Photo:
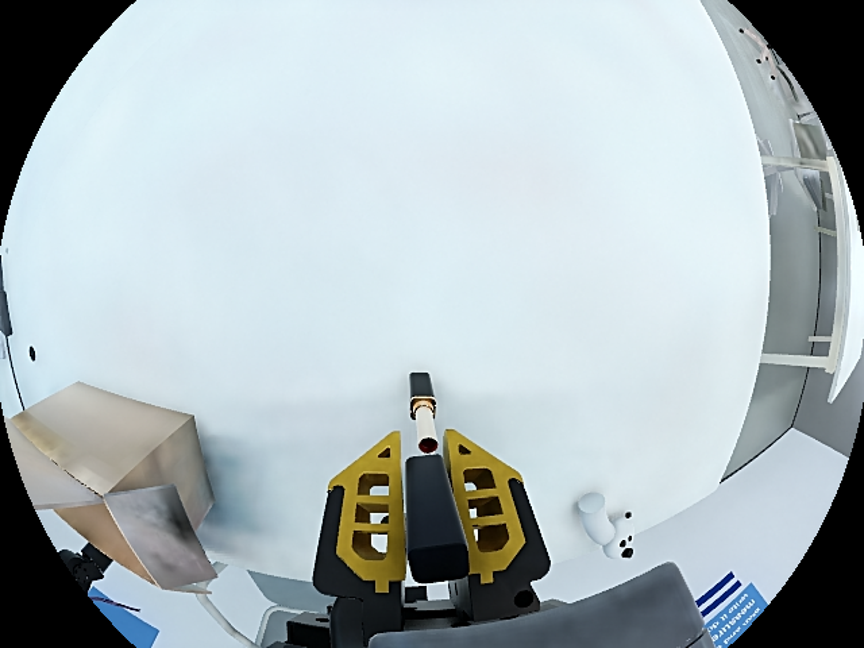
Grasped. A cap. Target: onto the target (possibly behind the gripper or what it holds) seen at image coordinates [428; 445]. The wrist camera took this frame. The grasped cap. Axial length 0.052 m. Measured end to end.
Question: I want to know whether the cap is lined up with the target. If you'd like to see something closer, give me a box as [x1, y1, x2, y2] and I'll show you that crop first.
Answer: [360, 390, 520, 550]
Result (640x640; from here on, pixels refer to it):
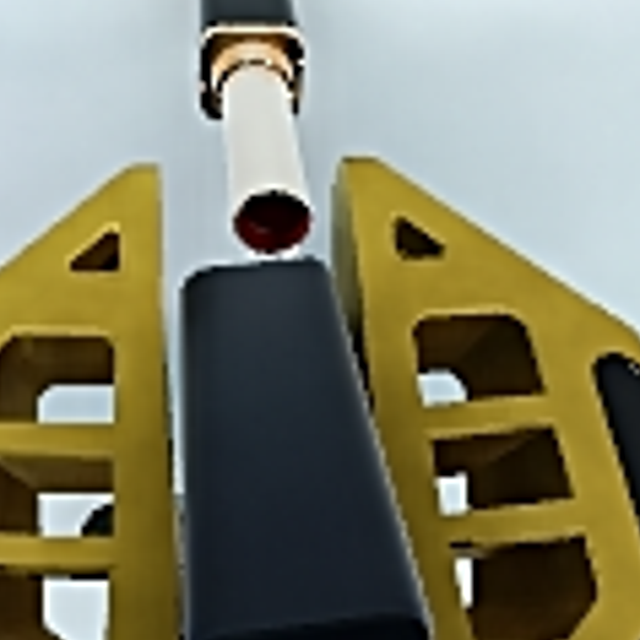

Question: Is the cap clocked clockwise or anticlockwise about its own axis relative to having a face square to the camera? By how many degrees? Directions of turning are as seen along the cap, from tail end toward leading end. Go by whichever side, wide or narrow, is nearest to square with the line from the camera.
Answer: 0°

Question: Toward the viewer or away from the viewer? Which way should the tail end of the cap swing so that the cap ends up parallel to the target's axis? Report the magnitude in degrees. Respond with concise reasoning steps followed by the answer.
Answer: Leading end at x=261, y=327
30 mm back along its center line: x=287, y=505
If it were straight, that would be at x=289, y=552
The difference has a component of 42.2 px toward the viewer
At about 8.23 px/mm, that's 42.2 / 8.23 = 5.1 mm
Its tail end leans asin(5.1 / 30) = 10° that way, so its leading end points away from the viewer
So: 10° away

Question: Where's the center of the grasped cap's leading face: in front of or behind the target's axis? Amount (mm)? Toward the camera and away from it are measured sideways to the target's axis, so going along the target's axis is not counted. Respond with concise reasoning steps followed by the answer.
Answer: Leading end at x=261, y=327, target at x=272, y=223
Gap along the axis ≈ 23.4 mm
Pushed straight on, it lands at x=247, y=203
Its miss has a component of 22.8 px toward the viewer
Scale that way ≈ 7.15 px/mm
Offset = 22.8 / 7.15 = 3.2 mm
So: 3.2 mm in front

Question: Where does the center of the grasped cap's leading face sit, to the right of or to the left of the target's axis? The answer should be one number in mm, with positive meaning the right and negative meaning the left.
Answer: -2.5

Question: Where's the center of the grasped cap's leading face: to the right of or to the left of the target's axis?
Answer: left
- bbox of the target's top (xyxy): [231, 189, 312, 255]
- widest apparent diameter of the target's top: 81 px
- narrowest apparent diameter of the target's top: 65 px
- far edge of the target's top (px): x=276, y=255
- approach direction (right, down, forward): [-0.09, -0.18, 0.98]
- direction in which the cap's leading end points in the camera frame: [-0.08, -0.01, 1.00]
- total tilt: 10°
